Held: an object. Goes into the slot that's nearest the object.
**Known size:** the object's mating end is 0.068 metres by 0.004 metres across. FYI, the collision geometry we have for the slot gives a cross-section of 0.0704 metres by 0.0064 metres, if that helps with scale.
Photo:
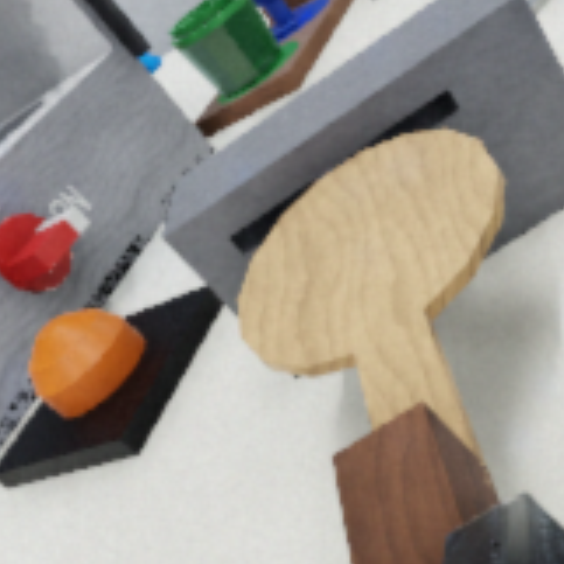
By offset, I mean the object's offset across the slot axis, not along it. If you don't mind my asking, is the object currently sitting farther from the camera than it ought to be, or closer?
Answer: closer
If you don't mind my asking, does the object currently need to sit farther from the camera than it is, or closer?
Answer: farther
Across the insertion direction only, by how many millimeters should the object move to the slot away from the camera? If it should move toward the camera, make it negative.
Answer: +2.5 mm
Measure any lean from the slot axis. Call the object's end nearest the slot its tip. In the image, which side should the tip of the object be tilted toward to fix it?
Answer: Right
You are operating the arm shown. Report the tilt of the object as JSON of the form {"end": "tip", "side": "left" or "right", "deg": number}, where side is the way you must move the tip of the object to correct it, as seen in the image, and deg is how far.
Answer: {"end": "tip", "side": "right", "deg": 2}
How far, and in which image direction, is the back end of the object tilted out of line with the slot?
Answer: 2° to the right
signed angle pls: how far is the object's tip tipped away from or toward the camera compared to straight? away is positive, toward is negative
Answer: -7°
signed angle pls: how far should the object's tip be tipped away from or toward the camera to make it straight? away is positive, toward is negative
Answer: +7°
